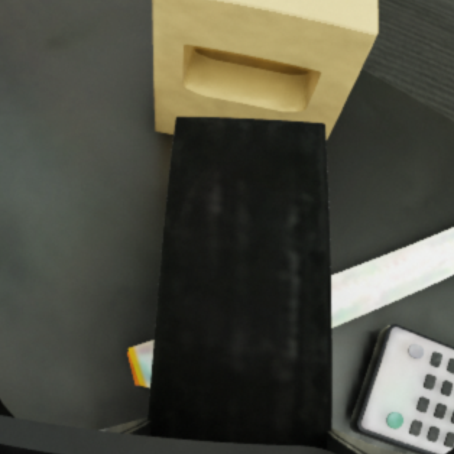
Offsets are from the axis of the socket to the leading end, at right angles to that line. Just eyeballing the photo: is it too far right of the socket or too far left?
It's too far right.

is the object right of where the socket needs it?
yes

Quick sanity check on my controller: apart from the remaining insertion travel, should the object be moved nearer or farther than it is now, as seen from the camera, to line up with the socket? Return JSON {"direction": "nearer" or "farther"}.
{"direction": "farther"}

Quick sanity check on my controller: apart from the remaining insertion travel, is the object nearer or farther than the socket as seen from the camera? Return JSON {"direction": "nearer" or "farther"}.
{"direction": "nearer"}

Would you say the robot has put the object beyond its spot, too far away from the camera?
No

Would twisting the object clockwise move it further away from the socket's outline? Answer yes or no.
No

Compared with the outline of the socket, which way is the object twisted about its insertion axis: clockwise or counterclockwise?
It's twisted counterclockwise.

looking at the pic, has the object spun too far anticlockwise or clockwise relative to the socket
anticlockwise

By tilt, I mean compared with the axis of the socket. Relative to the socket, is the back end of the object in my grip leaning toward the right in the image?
Yes
